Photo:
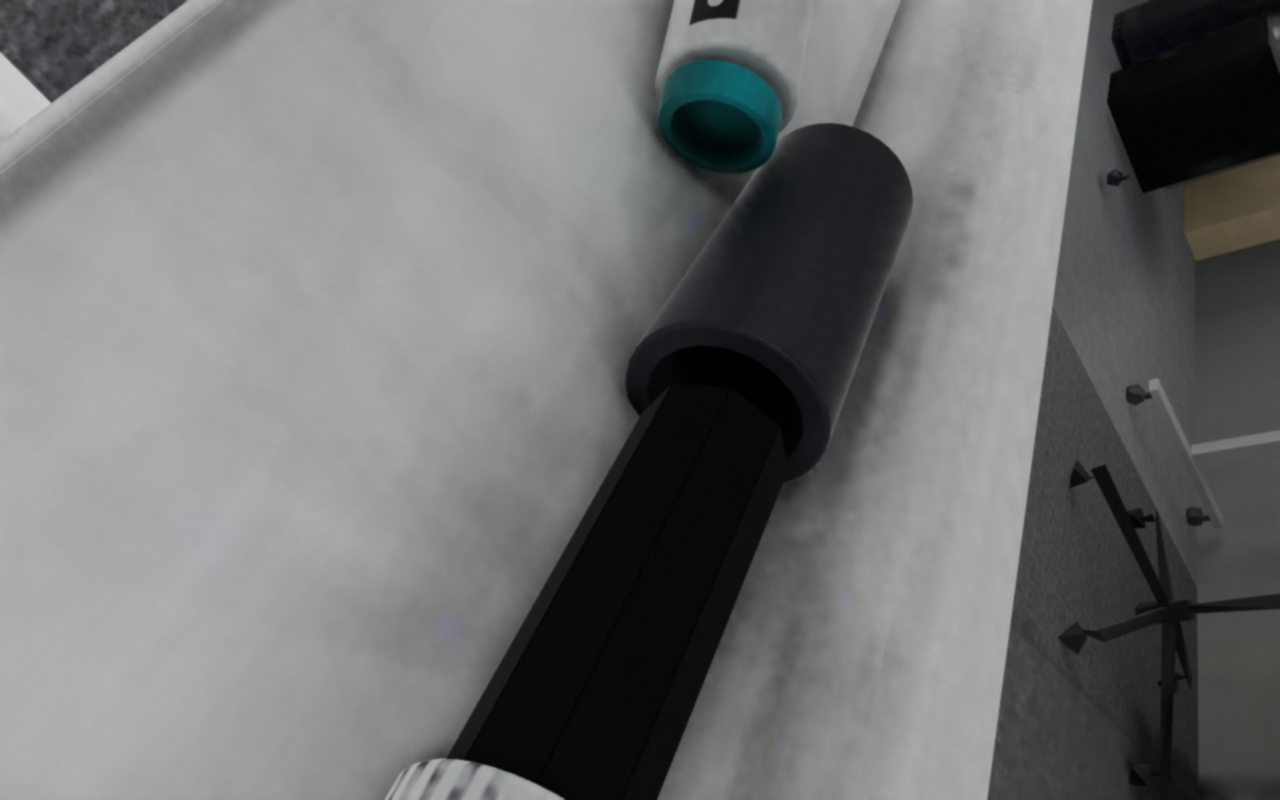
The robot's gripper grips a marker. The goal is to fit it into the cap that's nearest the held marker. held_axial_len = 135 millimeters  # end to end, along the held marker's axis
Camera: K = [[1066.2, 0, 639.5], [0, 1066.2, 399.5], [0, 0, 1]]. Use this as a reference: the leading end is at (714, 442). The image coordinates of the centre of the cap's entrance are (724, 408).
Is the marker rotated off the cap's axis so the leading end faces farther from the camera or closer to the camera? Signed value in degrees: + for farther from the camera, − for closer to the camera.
0
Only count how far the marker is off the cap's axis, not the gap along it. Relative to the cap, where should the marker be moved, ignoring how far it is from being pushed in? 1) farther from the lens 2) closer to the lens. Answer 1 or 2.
1
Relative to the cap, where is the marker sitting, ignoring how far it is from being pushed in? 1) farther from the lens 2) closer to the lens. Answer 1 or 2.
2
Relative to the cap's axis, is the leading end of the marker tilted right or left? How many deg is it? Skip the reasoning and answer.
Left, 1°
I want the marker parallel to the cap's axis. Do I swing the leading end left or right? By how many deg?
Right, 1°
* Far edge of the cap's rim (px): (700, 457)
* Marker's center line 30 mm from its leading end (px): (575, 728)
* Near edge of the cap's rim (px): (752, 354)
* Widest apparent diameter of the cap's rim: 164 px
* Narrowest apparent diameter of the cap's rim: 114 px
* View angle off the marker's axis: 47°
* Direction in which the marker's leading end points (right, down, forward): [0.37, -0.63, 0.68]
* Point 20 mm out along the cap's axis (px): (643, 567)
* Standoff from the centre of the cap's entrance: 5.8 mm
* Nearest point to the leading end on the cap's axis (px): (703, 450)
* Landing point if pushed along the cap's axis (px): (735, 400)
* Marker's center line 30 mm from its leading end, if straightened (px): (569, 726)
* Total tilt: 1°
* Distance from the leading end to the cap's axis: 1.7 mm
